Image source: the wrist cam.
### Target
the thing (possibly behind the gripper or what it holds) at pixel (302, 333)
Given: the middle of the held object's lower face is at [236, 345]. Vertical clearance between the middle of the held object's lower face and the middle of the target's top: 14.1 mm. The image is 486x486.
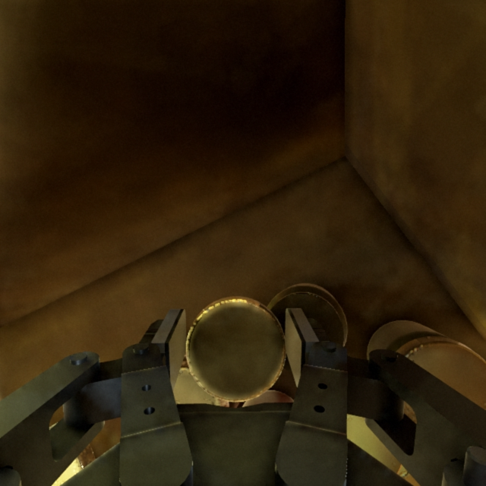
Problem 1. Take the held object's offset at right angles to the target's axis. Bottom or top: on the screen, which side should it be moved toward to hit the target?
top
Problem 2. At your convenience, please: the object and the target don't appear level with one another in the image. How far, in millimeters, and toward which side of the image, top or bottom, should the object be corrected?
Toward the top, 5 mm
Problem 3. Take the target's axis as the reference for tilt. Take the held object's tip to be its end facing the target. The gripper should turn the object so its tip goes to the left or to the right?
So the tip goes to the right.
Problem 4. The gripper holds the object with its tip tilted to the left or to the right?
The tip is tilted to the left.
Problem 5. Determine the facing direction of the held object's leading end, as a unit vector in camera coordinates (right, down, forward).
[-0.01, 0.16, 0.99]
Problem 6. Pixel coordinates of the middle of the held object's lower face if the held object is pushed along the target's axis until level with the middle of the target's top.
[242, 340]
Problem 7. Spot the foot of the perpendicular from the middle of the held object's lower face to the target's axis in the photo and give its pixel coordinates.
[301, 338]
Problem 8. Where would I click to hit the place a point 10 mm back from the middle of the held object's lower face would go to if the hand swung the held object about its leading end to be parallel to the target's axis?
[231, 350]
